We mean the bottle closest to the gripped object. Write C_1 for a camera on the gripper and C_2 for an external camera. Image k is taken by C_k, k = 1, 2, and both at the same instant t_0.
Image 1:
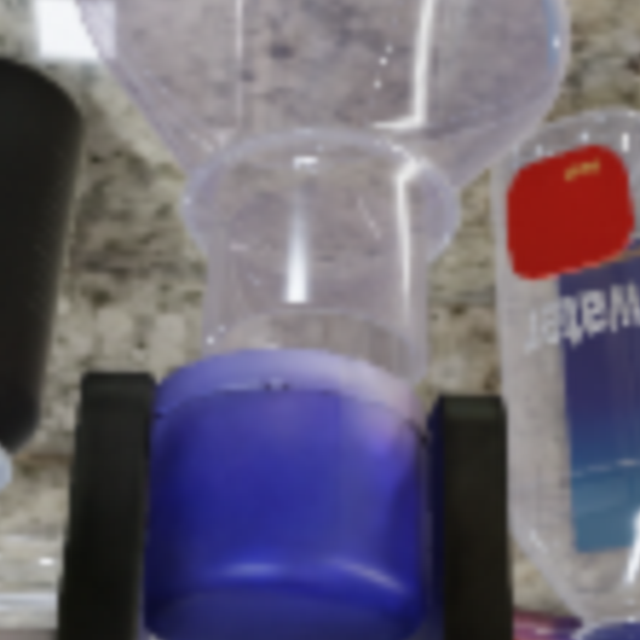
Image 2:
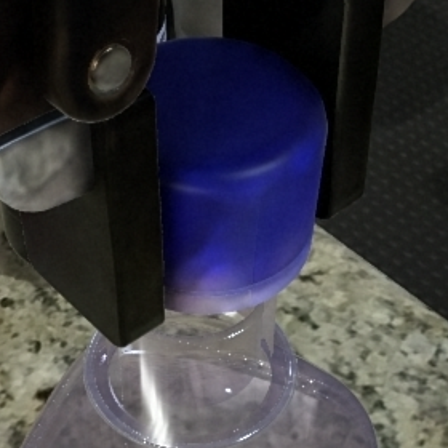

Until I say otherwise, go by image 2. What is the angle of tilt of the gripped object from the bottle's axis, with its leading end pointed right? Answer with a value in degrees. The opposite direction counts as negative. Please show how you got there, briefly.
Leading end at [199, 228]
20 mm back along its center line: [205, 120]
If it were straight, that would be at [199, 113]
The difference has a component of 5.8 px right
At about 8.0 px/mm, that's 5.8 / 8.0 = 0.7 mm
Its tail end leans asin(0.7 / 20) = 2° that way, so its leading end points left
Answer: -2

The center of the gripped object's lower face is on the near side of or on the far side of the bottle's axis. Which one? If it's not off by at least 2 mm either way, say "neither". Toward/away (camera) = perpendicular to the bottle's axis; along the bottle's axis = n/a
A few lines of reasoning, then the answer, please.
Image 2: leading end at [199, 228], bottle at [188, 277]
Image 1: leading end at [284, 423], bottle at [314, 361]
Let g be the gap along the axis, d the offset away from image 2's camera, and s the offset to the right in image 2
s ≈ 1.7 mm
In image 2 it looks 6.8 mm out along the axis: 0.69 g + 0.72 d - 0.01 s = 6.8
In image 1 it looks -3.0 mm across the axis (right is positive): -0.7 d - 0.71 s = -3.0
Solving: g = 7.2 mm, d = 2.6 mm
Answer: far side

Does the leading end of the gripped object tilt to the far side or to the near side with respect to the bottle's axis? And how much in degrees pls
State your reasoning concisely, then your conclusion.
Leading end at [199, 228]
20 mm back along its center line: [205, 120]
If it were straight, that would be at [199, 113]
The difference has a component of 6.7 px to the near side
At about 4.83 px/mm, that's 6.7 / 4.83 = 1.4 mm
Its tail end leans asin(1.4 / 20) = 4° that way, so its leading end points to the far side
Answer: far side, 4°

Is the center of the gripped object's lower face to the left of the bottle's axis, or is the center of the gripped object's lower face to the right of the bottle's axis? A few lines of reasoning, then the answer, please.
Leading end at [199, 228], bottle at [188, 277]
Gap along the axis ≈ 7.3 mm
Pushed straight on, it lands at [199, 265]
Its miss has a component of 11.7 px right
Scale that way ≈ 7.01 px/mm
Offset = 11.7 / 7.01 = 1.7 mm
Answer: right
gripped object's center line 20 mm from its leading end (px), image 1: [279, 599]
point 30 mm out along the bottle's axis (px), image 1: [303, 630]
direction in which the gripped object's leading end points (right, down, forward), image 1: [0.02, -0.84, 0.54]
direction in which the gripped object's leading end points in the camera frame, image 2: [0.04, 0.69, 0.72]
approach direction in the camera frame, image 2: [0.07, 0.74, 0.67]
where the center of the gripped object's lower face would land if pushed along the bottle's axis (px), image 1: [287, 363]
